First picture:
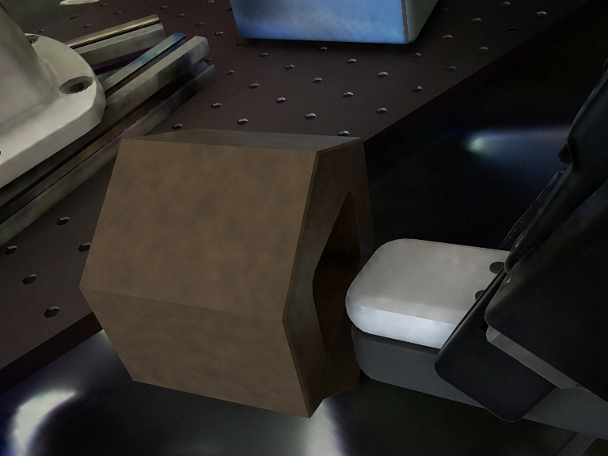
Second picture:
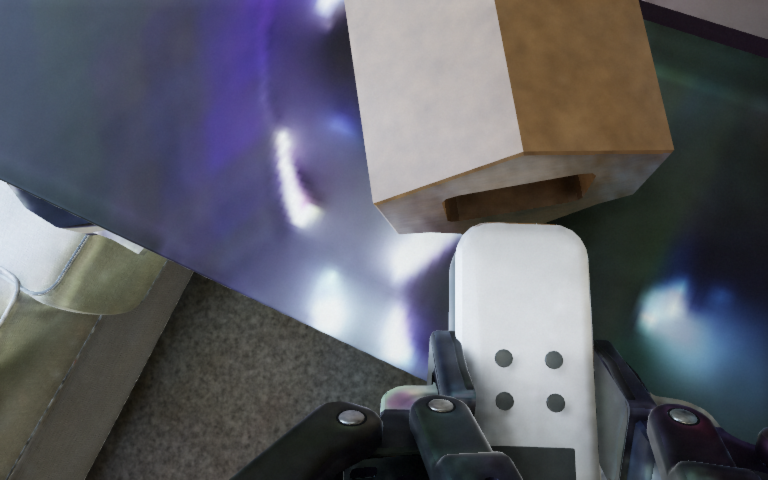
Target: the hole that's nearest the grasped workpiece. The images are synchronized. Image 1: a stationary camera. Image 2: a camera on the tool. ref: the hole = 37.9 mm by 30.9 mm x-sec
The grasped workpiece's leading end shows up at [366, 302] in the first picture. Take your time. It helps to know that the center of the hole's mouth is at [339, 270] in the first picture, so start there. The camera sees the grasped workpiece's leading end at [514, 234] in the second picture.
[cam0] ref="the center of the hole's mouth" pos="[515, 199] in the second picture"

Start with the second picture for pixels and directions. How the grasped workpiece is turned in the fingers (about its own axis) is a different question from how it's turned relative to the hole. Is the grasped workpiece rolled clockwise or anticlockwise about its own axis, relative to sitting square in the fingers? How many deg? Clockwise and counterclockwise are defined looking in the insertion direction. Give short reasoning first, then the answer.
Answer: Across its leading end, its midline runs from [467, 232] to [560, 235]
Square in the fingers, that would run from [467, 232] to [560, 235]
So it's rolled about 0°
=> 0°
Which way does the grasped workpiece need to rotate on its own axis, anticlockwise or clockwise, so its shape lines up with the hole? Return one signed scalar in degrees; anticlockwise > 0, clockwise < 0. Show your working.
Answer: Across its leading end, its midline runs from [467, 232] to [560, 235]
Matched to the hole, that would run from [467, 234] to [561, 233]
So it's rolled about 9° clockwise
=> +9
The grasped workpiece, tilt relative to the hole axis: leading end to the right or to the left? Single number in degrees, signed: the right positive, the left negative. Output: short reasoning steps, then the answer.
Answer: Leading end at [514, 234]
50 mm back along its center line: [519, 421]
If it were straight, that would be at [547, 418]
The difference has a component of 28.3 px to the left
At about 3.94 px/mm, that's 28.3 / 3.94 = 7.2 mm
Its back end leans asin(7.2 / 50) = 8° that way, so its leading end points to the right
=> +8
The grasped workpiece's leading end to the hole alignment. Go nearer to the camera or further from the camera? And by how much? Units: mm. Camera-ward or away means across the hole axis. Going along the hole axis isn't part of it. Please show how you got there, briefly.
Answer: The second picture: leading end at [514, 234], hole at [515, 199]
The first picture: leading end at [366, 302], hole at [339, 270]
Let g be the gap along the axis, d the offset away from the second picture's camera, and s the offset to the right in the second picture
s ≈ -2.2 mm
In the second picture it looks 9.3 mm out along the axis: 0.98 g + 0.22 d = 9.3
In the first picture it looks 7.9 mm across the axis (down is positive): 0.61 d - 0.79 s = 7.9
Solving: g = 7.2 mm, d = 10.1 mm
=> 10.1 mm nearer
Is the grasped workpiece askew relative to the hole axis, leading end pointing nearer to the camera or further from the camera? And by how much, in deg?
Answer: 8° further
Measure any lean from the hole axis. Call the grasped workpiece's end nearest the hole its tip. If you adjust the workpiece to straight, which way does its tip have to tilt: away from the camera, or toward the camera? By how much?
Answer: Toward the camera, 8 degrees
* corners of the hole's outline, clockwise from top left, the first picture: [351, 184], [361, 260], [326, 358], [309, 282]
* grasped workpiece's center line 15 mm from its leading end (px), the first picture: [416, 311]
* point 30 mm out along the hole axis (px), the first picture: [448, 284]
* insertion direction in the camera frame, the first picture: [-0.94, -0.10, 0.33]
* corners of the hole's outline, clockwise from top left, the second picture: [440, 198], [599, 170], [581, 200], [448, 223]
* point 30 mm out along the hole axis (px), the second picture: [537, 312]
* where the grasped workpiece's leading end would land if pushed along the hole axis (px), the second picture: [509, 208]
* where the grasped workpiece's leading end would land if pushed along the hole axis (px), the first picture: [342, 298]
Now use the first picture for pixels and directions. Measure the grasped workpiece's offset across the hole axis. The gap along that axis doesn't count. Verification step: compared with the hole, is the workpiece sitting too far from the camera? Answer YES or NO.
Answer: YES
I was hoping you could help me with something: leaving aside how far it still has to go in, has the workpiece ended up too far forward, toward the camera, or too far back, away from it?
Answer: back
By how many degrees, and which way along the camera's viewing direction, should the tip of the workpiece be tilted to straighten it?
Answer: 11° toward the camera
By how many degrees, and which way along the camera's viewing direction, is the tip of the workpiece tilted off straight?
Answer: 11° away from the camera
